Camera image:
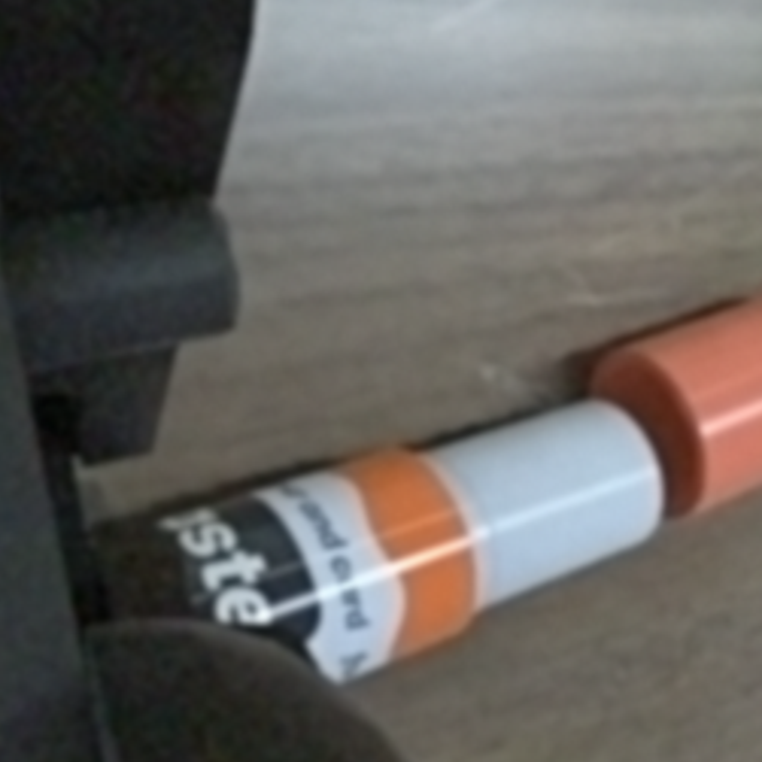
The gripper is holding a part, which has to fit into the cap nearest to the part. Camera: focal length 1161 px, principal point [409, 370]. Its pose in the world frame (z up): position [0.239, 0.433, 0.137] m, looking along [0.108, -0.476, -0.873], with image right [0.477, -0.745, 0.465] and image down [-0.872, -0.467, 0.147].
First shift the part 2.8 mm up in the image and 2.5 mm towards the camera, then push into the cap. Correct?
Not yet. Tilt the part's tail end 2.0° down in the image and 7.3° away from the camera, pivoting on its leading end. Then make that move, and slide it straight in.
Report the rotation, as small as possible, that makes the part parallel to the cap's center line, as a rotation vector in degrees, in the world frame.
[-4, -4, 5]
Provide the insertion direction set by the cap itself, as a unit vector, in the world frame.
[0.71, -0.70, 0.00]
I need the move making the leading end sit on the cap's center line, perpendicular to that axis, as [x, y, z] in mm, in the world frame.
[2.5, 2.6, 1.0]
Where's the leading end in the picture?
[608, 472]
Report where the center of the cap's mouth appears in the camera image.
[643, 435]
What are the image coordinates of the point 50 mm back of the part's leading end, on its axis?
[292, 588]
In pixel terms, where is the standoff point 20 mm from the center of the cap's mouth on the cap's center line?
[525, 483]
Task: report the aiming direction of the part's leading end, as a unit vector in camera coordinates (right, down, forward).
[0.83, -0.23, 0.51]
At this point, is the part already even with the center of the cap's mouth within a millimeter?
no
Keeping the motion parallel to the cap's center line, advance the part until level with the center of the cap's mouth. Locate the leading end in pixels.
[642, 458]
